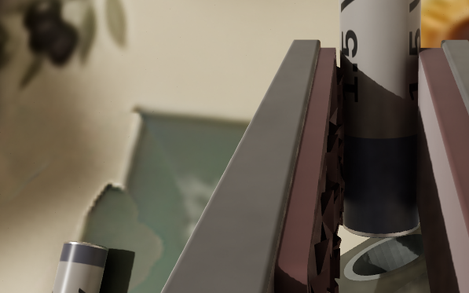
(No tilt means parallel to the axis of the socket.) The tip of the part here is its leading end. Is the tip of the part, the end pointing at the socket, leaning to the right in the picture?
No
